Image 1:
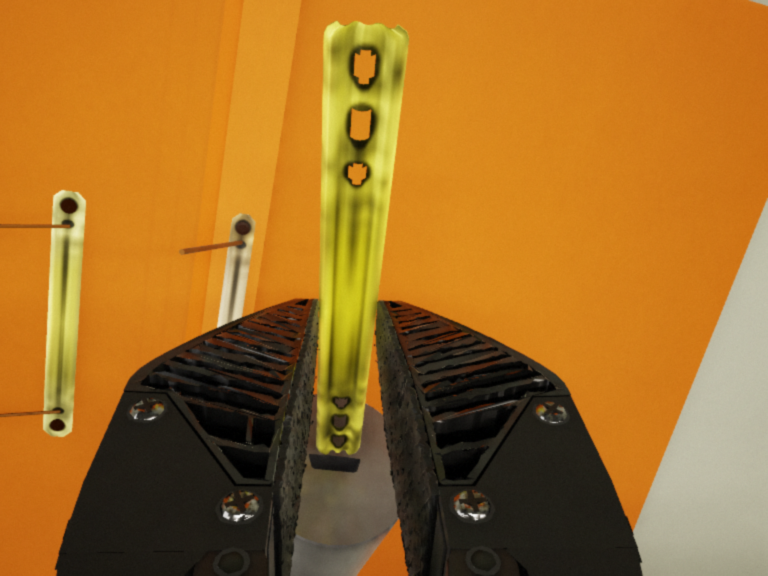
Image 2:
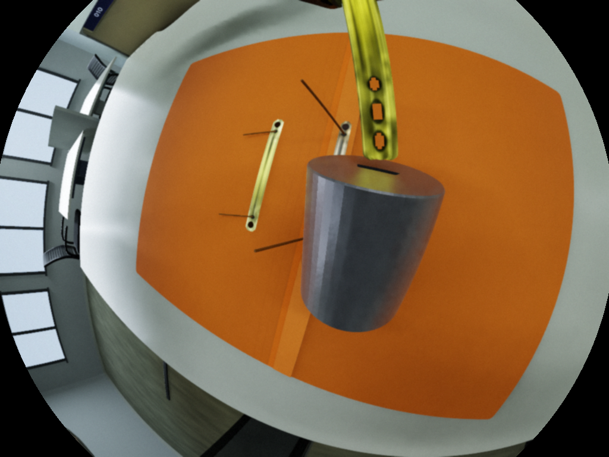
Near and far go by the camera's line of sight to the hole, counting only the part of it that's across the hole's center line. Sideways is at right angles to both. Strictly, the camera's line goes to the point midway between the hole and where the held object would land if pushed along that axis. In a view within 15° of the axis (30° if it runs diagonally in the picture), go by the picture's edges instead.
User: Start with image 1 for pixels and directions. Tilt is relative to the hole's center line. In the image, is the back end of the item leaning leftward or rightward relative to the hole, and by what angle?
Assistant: Leftward, 10°
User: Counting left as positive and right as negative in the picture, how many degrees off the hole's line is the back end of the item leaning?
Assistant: 10°
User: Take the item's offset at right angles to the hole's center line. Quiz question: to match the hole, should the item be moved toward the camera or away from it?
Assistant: Toward it
